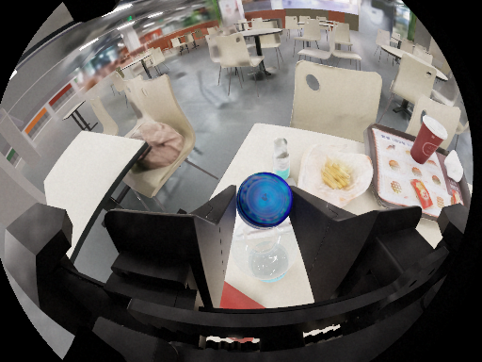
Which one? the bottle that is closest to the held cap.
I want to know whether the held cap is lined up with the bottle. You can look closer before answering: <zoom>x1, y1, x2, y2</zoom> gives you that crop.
<zoom>200, 170, 300, 270</zoom>
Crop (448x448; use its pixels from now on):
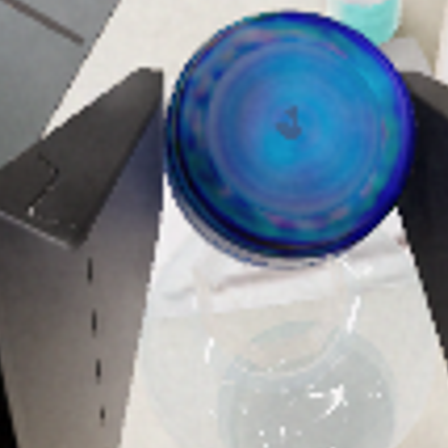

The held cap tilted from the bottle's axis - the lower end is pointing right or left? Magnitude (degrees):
8° left

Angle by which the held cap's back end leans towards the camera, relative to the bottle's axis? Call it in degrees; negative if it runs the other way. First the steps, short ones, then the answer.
Lower end at (279, 153)
10 mm back along its center line: (289, 137)
If it were straight, that would be at (272, 118)
The difference has a component of 20.3 px towards the camera
At about 6.84 px/mm, that's 20.3 / 6.84 = 3.0 mm
Its back end leans asin(3.0 / 10) = 17° that way, so its lower end points away from the camera
Answer: 17

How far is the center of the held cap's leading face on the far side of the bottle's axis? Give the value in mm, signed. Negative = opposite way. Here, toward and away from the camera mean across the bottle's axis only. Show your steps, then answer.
Lower end at (279, 153), bottle at (268, 277)
Gap along the axis ≈ 33.0 mm
Pushed straight on, it lands at (295, 238)
Its miss has a component of 31.2 px away from the camera
Scale that way ≈ 5.32 px/mm
Offset = 31.2 / 5.32 = 5.9 mm
Answer: 5.9
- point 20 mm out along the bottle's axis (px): (255, 236)
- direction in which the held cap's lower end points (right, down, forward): [-0.01, 0.34, 0.94]
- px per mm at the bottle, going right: 5.7
